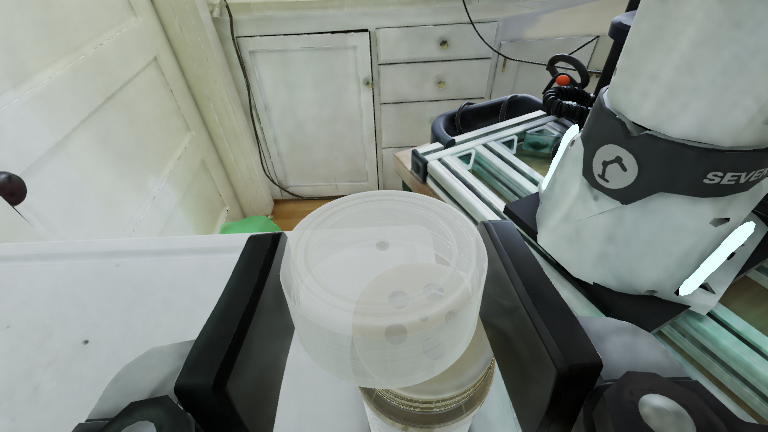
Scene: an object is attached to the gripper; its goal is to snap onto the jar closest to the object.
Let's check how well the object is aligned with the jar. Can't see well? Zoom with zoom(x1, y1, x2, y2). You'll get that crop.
zoom(190, 2, 620, 432)
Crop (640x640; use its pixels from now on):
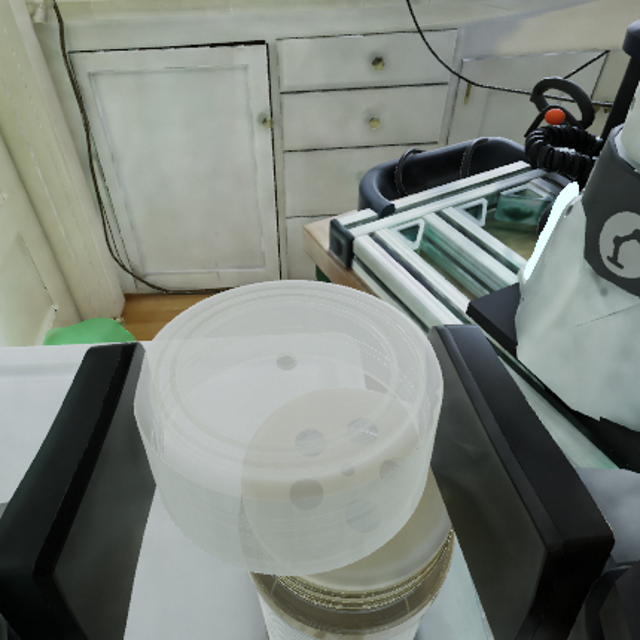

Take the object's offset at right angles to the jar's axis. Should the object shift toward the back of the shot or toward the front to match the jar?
Toward the back

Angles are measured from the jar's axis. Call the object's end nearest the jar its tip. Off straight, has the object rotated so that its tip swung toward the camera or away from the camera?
Toward the camera

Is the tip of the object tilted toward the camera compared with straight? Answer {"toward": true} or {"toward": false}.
{"toward": true}

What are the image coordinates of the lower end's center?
[290, 442]

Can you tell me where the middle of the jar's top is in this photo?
[347, 468]

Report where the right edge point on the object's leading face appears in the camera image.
[426, 443]

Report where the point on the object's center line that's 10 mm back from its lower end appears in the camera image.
[288, 399]

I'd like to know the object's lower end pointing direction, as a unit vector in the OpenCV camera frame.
[0.03, 0.80, 0.60]

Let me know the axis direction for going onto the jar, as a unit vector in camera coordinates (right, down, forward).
[0.05, 0.72, 0.69]

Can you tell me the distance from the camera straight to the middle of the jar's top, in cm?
9.8 cm

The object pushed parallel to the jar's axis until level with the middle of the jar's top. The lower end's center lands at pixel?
[293, 480]

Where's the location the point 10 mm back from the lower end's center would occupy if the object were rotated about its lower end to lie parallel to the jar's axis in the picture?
[287, 405]
